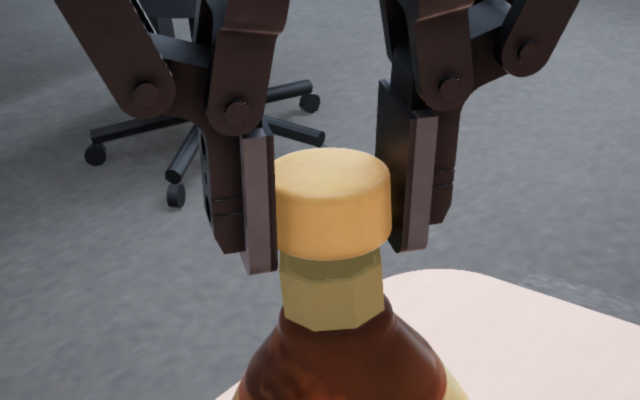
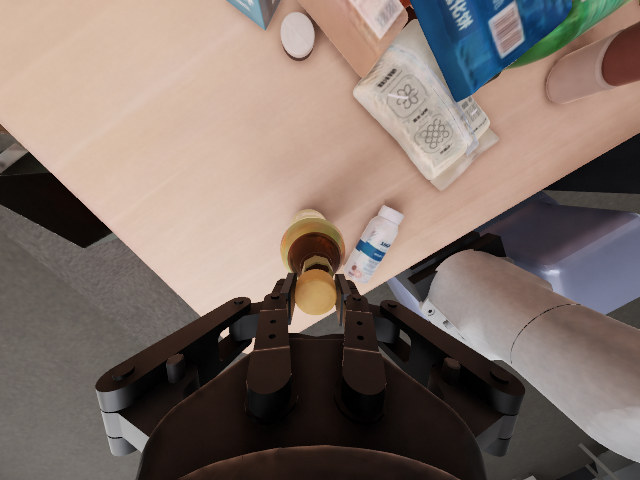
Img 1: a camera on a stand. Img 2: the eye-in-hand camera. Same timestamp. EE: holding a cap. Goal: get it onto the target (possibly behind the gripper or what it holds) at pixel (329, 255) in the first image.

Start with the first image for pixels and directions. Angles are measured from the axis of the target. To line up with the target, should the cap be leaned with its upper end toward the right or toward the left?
Its upper end should be leaned toward the left.
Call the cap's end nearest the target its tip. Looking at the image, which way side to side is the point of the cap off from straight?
Left
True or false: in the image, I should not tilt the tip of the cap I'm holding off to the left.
True
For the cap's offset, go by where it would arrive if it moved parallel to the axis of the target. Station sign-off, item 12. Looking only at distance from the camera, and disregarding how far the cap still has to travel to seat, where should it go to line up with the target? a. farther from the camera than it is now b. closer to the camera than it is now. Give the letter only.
b
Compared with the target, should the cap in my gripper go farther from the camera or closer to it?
It should go closer to the camera.
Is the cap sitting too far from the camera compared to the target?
Yes
